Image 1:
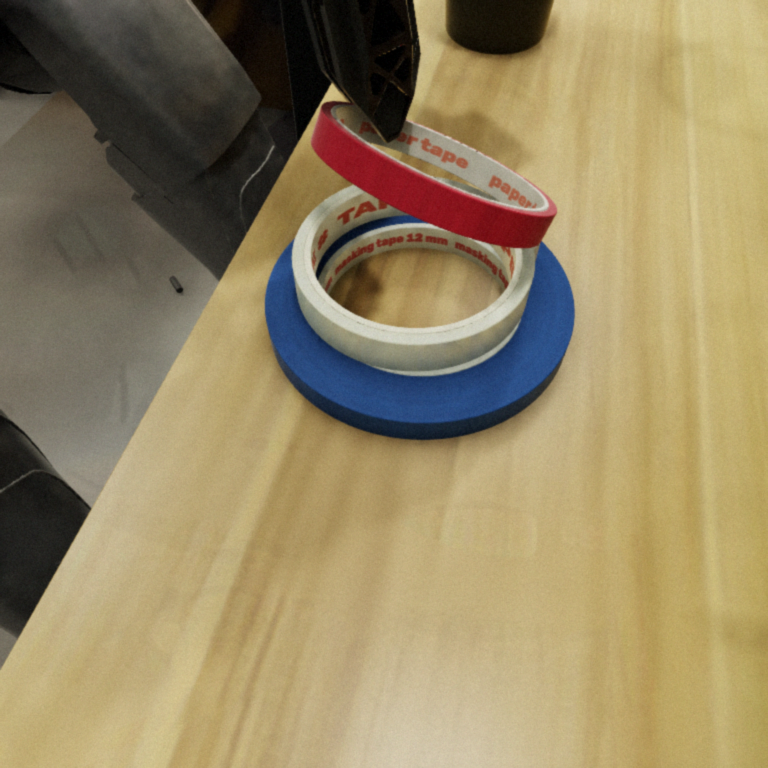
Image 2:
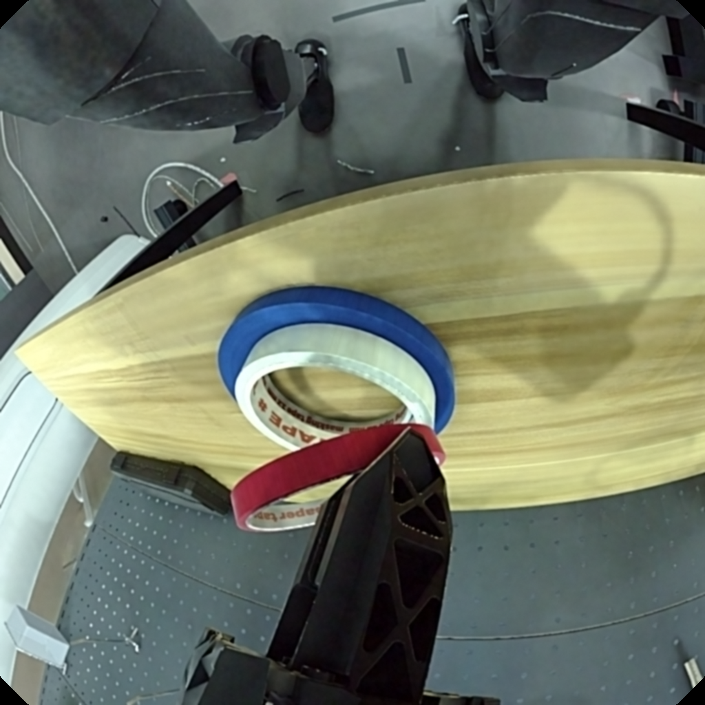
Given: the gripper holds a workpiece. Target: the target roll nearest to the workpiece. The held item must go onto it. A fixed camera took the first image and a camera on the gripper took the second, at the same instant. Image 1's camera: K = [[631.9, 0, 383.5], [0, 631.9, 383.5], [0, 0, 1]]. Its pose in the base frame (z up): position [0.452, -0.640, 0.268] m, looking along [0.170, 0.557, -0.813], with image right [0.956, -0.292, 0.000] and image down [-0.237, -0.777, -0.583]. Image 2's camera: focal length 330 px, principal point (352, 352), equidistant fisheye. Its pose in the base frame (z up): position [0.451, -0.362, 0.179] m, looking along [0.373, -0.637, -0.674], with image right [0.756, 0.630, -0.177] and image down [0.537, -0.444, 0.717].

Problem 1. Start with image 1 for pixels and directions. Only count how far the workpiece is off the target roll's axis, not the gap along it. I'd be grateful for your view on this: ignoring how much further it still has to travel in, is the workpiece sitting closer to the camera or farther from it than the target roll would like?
farther

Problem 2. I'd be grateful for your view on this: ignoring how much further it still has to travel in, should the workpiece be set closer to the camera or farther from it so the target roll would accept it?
closer

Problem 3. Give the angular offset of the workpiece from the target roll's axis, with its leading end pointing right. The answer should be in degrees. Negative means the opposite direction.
-20

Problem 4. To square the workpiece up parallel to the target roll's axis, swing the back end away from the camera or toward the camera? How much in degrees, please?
toward, 23°

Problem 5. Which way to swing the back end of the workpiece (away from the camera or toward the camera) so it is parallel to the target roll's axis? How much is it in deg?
toward, 23°

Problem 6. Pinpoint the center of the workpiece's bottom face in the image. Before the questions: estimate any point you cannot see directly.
(428, 187)

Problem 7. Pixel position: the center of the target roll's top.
(416, 249)

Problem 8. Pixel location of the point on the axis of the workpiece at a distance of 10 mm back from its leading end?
(440, 159)

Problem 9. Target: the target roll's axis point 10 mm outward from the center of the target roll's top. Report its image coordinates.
(417, 227)

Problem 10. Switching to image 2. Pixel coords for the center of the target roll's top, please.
(332, 425)

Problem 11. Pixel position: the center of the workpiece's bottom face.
(336, 475)

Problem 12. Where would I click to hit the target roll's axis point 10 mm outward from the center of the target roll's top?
(327, 444)

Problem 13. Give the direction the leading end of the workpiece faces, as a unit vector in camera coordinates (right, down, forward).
[-0.33, -0.76, 0.56]

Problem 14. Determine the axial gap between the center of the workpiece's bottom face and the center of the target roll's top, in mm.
23 mm

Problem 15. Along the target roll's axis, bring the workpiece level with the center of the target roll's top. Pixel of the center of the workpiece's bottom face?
(347, 427)

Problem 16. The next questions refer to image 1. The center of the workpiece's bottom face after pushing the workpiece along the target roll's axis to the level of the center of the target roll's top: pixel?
(425, 238)

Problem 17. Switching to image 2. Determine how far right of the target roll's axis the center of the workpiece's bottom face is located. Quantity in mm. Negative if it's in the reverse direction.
6

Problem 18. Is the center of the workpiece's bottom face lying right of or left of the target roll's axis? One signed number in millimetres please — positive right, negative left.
6
